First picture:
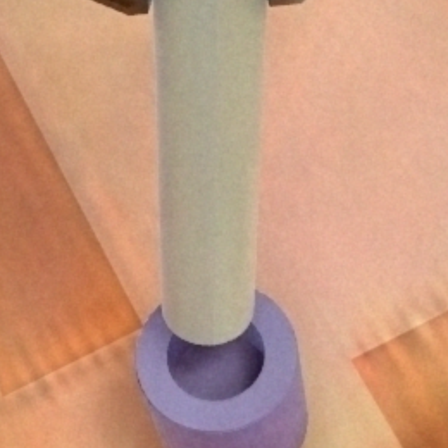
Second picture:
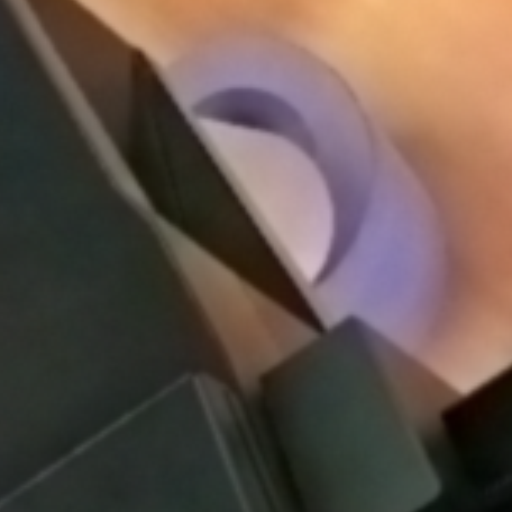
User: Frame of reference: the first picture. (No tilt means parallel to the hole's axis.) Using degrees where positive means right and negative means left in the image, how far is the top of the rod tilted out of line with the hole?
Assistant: 9°
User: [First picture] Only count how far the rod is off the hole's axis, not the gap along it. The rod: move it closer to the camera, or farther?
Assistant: Closer
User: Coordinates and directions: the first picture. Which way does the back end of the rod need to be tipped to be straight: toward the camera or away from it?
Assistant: The back end needs to be tipped toward the camera.
